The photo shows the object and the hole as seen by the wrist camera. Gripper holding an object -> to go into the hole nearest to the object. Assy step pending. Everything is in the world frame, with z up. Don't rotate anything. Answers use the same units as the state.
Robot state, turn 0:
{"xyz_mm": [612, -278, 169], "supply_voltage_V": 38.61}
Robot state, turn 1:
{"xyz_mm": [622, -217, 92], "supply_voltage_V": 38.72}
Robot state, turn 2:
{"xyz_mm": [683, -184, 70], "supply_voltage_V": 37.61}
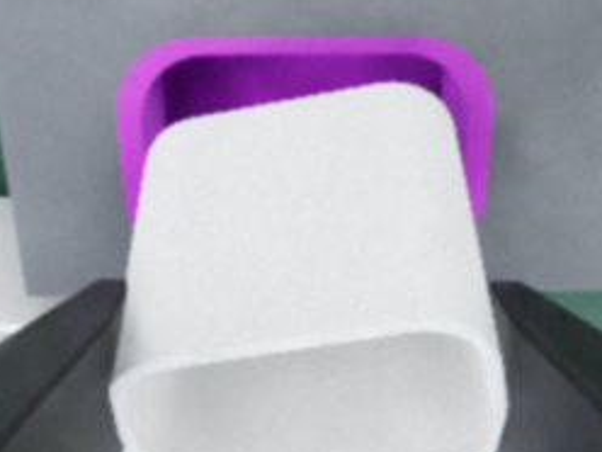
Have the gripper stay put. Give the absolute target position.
[683, -184, 70]

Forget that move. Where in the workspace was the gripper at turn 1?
[622, -217, 92]

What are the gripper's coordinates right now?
[683, -184, 70]

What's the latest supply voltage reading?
37.61 V
